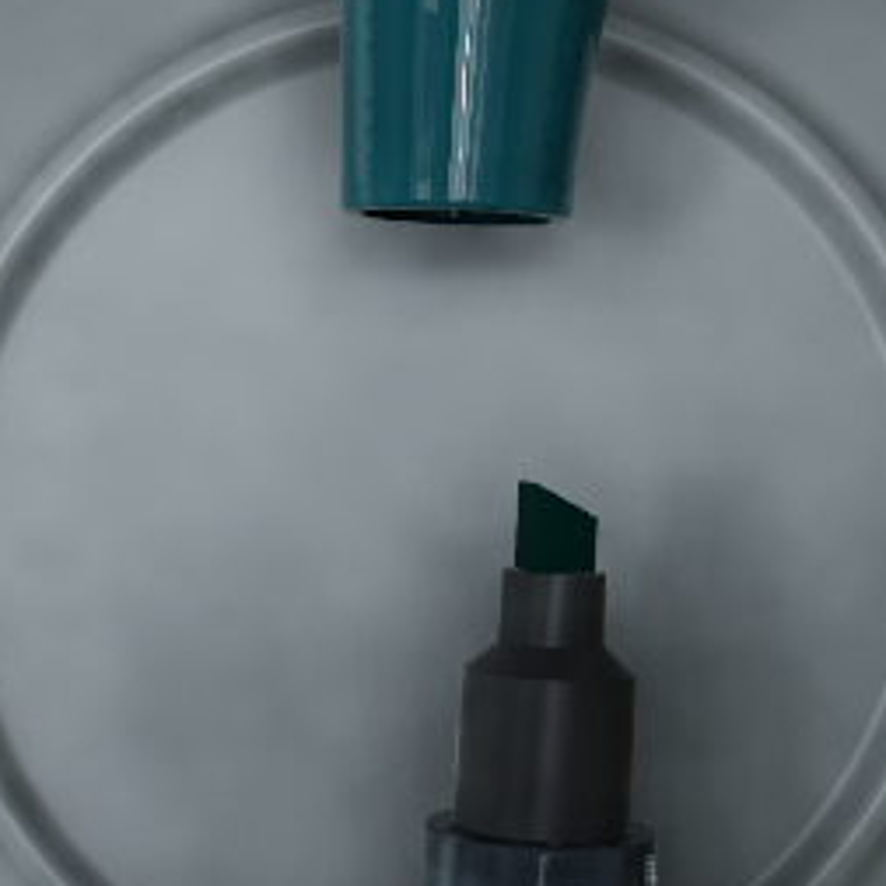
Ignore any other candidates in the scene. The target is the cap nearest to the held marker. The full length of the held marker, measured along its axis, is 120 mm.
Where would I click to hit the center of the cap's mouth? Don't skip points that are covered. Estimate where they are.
(455, 217)
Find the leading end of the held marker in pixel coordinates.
(547, 481)
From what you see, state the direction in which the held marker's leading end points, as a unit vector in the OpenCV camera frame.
[0.04, -0.99, -0.10]
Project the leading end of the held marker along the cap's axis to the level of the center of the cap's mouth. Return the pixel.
(564, 216)
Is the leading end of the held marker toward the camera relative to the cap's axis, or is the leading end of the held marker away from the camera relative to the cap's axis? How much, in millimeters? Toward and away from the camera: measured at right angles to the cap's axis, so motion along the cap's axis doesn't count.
Hard to tell from this view: somewhere between 12.0 mm toward and 2.0 mm away. I'd look again from closer, or from another side.
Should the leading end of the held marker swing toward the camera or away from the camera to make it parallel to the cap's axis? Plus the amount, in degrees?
0°
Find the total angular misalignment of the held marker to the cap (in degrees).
1°
